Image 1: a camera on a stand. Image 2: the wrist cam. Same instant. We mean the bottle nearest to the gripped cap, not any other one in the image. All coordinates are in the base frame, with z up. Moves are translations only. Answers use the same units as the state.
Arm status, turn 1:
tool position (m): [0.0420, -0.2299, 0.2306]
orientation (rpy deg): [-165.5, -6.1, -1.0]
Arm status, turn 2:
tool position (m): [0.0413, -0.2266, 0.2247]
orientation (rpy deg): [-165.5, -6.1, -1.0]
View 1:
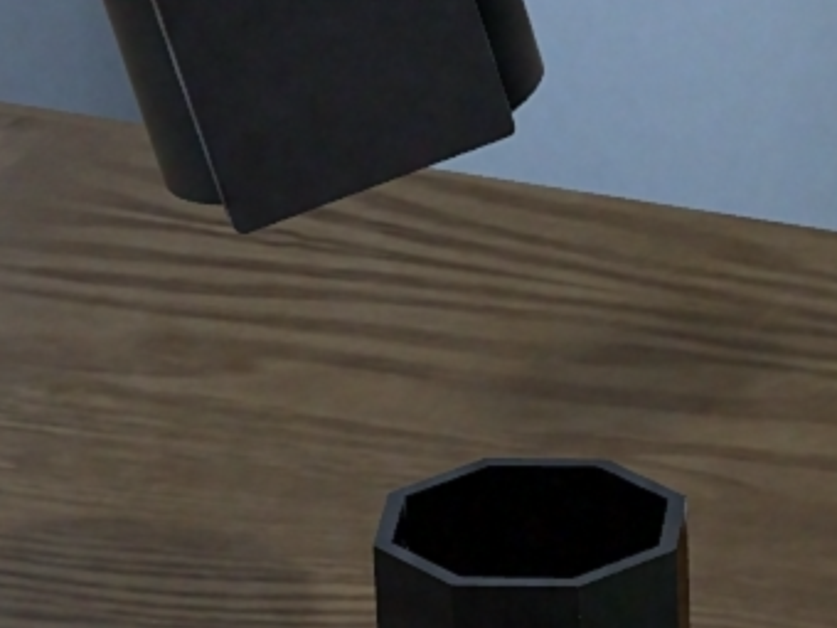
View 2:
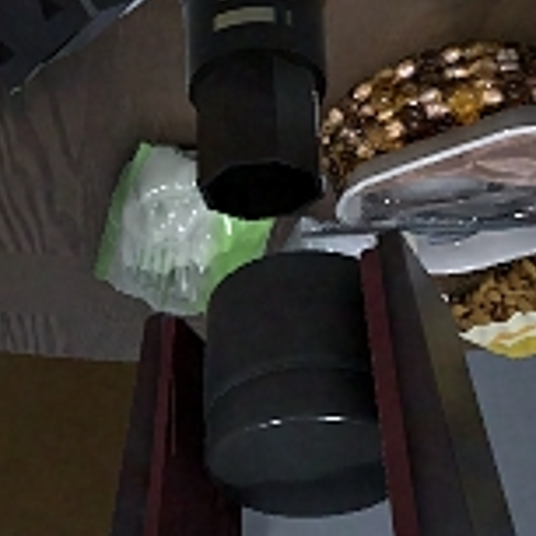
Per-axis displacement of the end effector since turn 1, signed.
[-0.0007, 0.0033, -0.0059]
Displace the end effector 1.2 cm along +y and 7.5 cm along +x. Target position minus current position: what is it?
[0.0750, 0.0120, 0.0000]
